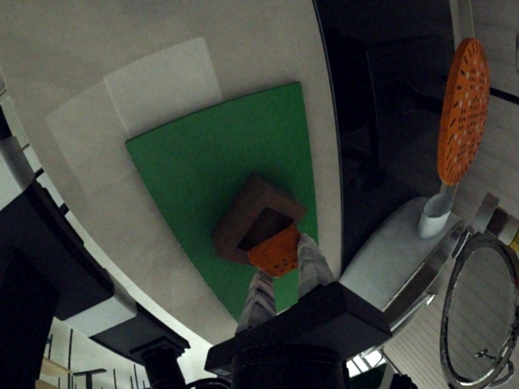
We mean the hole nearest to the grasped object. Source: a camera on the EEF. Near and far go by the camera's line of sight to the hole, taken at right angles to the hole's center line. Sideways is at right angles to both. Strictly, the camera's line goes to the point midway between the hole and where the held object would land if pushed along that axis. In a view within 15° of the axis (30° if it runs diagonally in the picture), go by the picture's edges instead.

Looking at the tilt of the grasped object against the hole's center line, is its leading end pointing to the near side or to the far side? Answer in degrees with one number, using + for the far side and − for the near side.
-2
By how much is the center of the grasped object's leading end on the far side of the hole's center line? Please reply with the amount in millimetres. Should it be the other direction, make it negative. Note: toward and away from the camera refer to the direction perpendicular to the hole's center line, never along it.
6.7
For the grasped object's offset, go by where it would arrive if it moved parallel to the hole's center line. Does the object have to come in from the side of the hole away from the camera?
Yes
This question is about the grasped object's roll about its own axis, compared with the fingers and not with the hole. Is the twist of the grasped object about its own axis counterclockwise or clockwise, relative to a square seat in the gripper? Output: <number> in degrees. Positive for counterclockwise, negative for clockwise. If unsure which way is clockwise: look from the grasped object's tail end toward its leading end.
-15
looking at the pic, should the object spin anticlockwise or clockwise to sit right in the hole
anticlockwise
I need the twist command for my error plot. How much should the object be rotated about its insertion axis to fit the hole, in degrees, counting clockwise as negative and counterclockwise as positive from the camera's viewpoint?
17°
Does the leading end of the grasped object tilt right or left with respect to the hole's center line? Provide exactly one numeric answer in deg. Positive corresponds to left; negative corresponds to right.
-15
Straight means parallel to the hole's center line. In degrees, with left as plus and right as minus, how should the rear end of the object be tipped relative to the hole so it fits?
-15°
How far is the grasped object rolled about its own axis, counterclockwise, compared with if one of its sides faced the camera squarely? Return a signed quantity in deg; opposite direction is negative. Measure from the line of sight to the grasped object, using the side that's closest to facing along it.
19
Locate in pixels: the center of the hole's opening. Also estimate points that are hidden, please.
(265, 233)
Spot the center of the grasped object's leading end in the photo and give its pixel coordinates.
(279, 246)
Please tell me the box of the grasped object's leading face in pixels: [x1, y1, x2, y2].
[246, 223, 310, 265]
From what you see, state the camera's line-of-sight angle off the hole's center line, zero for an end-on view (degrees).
46
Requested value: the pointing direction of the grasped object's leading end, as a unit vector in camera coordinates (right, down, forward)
[-0.19, -0.61, 0.77]
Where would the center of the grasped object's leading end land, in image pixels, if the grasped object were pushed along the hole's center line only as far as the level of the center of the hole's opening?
(271, 235)
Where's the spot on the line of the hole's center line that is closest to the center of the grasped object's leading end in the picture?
(273, 244)
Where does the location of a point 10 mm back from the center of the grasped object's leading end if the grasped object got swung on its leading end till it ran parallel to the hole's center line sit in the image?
(285, 254)
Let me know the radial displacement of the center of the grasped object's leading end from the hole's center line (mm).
7.3
